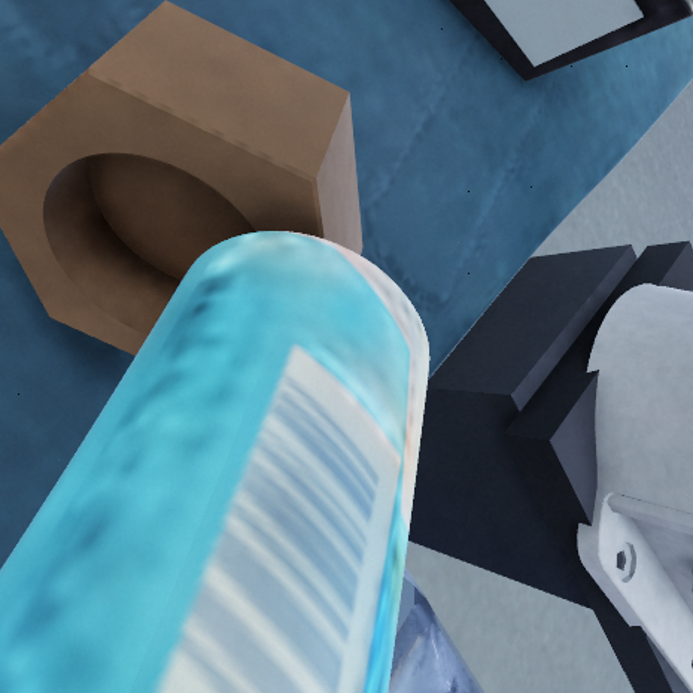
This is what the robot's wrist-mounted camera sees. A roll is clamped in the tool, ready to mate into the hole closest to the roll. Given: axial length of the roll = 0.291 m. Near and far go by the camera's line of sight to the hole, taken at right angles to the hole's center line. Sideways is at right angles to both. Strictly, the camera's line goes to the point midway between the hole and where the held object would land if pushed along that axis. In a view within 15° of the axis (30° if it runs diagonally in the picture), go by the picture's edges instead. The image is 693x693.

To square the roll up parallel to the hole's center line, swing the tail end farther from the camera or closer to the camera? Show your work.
Leading end at (303, 333)
30 mm back along its center line: (250, 477)
If it were straight, that would be at (255, 488)
The difference has a component of 7.3 px closer to the camera
At about 3.49 px/mm, that's 7.3 / 3.49 = 2.1 mm
Its tail end leans asin(2.1 / 30) = 4° that way, so its leading end points farther from the camera
So: farther
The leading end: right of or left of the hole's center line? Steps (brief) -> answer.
Leading end at (303, 333), hole at (157, 261)
Gap along the axis ≈ 10.5 mm
Pushed straight in, it lands at (316, 292)
Its miss has a component of 157.0 px right
Scale that way ≈ 5.15 px/mm
Offset = 157.0 / 5.15 = 30.5 mm
So: right
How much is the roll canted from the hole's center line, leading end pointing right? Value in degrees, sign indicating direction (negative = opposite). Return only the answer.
3
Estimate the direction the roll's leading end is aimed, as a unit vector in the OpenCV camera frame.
[0.27, -0.58, 0.77]
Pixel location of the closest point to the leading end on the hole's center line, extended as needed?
(134, 298)
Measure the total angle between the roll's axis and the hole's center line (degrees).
5°
